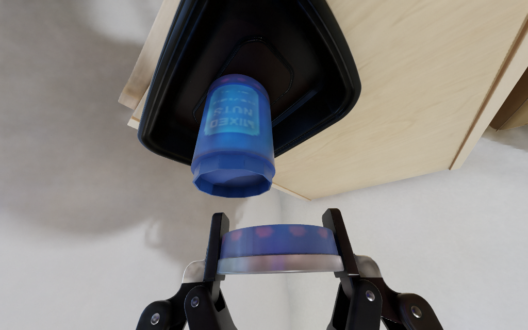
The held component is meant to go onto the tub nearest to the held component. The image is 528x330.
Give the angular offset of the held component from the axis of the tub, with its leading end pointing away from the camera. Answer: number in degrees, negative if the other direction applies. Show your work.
If it were straight, the held component would be seen about 86° from end-on
It's seen about 81° from end-on
Its tail end leans 86 - 81 = 5° towards the camera, so its leading end points away from the camera
So: 5
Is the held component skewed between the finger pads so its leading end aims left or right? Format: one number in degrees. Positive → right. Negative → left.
0
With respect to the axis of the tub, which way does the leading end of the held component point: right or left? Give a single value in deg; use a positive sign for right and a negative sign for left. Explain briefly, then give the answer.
Leading end at (276, 237)
10 mm back along its center line: (277, 254)
If it were straight, that would be at (277, 254)
The difference has a component of 0.3 px left
At about 1.51 px/mm, that's 0.3 / 1.51 = 0.2 mm
Its tail end leans asin(0.2 / 10) = 1° that way, so its leading end points right
So: 1
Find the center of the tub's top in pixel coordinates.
(234, 186)
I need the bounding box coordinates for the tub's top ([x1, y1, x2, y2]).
[193, 169, 271, 198]
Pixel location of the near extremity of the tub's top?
(228, 169)
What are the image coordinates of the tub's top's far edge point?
(237, 198)
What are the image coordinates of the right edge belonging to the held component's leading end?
(328, 236)
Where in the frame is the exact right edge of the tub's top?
(272, 186)
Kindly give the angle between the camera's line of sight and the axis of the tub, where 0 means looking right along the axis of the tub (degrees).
69
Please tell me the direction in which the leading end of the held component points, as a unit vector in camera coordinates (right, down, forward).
[-0.02, -0.82, 0.57]
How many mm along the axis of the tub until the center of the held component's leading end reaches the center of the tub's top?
41.5 mm
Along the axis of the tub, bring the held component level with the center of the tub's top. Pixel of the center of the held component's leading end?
(272, 181)
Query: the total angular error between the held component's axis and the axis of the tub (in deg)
6
